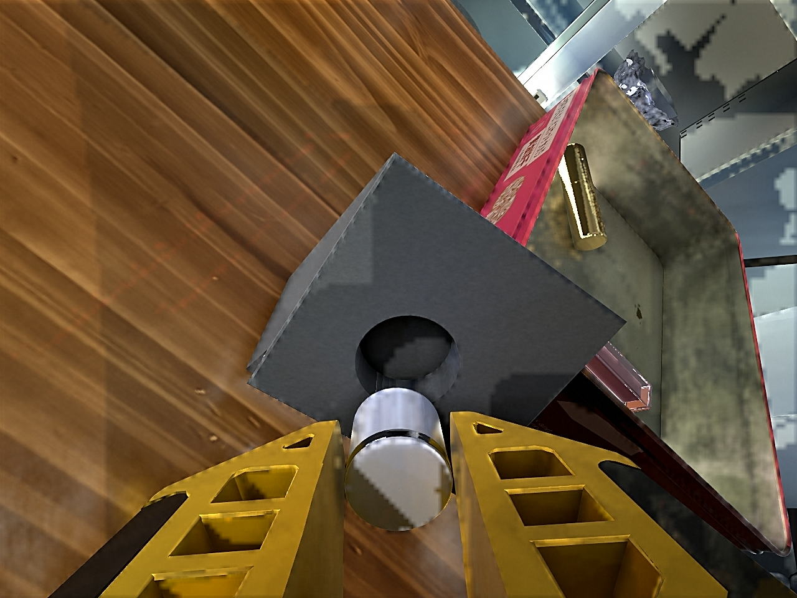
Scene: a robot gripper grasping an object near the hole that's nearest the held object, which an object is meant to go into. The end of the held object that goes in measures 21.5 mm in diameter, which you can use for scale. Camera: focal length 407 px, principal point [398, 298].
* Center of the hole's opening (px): [407, 363]
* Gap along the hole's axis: 2.7 mm
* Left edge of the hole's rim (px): [354, 366]
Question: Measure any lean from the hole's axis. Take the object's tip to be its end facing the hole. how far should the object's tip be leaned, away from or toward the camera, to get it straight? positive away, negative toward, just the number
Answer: -5°
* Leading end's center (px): [396, 425]
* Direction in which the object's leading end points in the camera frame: [-0.03, -0.26, 0.96]
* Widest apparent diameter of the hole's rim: 105 px
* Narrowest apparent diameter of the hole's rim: 92 px
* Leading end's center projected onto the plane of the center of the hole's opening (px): [396, 418]
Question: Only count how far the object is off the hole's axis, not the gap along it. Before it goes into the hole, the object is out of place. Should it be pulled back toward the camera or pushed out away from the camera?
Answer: Pulled back
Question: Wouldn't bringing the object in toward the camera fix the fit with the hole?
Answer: Yes
